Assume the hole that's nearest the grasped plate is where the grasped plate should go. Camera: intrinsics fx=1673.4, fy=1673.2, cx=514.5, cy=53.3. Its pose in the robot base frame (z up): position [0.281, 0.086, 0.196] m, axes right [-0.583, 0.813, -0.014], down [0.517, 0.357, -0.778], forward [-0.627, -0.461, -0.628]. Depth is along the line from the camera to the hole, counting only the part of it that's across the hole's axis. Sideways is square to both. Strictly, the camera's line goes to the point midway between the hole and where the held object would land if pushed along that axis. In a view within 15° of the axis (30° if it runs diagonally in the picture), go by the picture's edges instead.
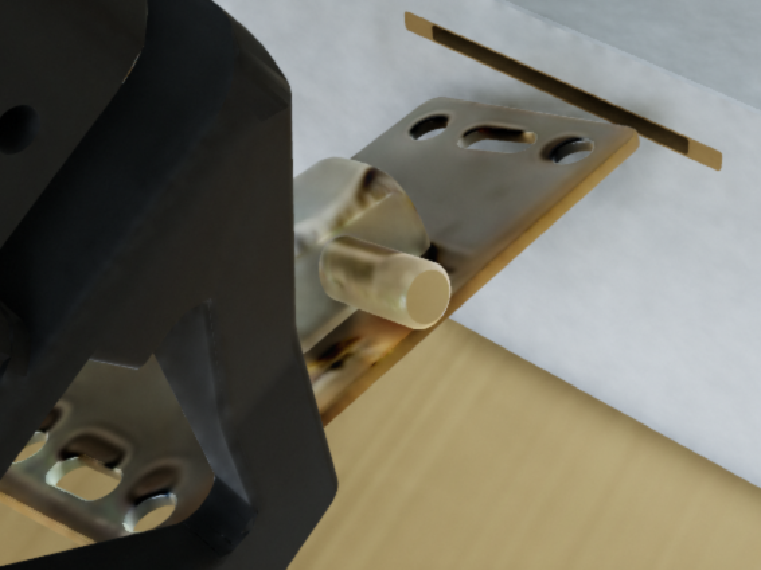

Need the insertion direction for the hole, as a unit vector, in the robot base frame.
[-1.00, 0.00, 0.00]

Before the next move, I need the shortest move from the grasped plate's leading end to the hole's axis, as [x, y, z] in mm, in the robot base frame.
[0.0, -0.8, 0.0]

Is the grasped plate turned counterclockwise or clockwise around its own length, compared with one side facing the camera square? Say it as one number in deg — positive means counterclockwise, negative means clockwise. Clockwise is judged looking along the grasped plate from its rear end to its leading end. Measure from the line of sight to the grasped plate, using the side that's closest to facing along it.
-31

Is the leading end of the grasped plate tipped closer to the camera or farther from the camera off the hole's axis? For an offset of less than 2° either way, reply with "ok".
closer

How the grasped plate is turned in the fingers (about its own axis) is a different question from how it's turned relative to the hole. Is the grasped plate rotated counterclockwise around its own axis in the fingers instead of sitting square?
yes

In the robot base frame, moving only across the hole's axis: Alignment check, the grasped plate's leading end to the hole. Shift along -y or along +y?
-y

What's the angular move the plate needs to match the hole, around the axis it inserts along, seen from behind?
23 degrees clockwise

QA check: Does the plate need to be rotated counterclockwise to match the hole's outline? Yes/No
No

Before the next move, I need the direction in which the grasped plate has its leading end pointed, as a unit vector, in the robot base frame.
[-1.00, 0.08, 0.02]

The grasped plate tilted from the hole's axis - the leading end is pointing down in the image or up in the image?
down

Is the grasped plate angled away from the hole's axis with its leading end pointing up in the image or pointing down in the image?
down

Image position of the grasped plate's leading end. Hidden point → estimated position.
[534, 113]

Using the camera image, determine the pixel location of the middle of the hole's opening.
[555, 87]

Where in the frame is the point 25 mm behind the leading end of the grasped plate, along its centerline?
[398, 225]

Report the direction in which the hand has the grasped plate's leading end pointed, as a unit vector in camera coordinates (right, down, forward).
[0.65, -0.50, 0.57]

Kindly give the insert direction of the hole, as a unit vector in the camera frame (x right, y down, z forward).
[0.58, -0.52, 0.63]

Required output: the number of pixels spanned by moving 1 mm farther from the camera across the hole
4.9

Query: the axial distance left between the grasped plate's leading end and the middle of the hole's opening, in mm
6

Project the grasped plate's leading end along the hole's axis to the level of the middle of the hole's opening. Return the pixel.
[560, 89]

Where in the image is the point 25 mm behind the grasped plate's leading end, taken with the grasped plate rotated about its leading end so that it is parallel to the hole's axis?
[411, 229]
